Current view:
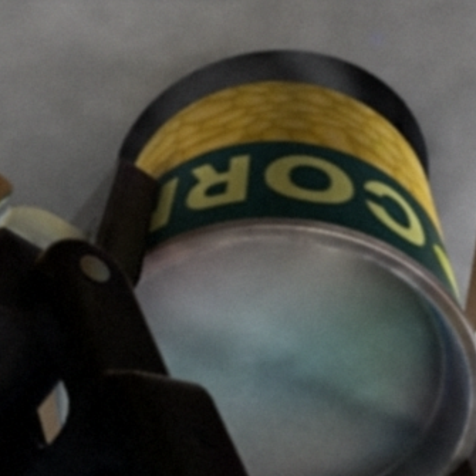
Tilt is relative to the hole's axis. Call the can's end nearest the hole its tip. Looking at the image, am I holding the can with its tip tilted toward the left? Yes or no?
No
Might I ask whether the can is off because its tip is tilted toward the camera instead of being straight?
No
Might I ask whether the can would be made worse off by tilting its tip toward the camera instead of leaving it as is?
No
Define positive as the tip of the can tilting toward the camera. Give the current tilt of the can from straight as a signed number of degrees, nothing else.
-8
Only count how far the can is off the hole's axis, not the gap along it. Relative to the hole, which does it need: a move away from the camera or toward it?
toward
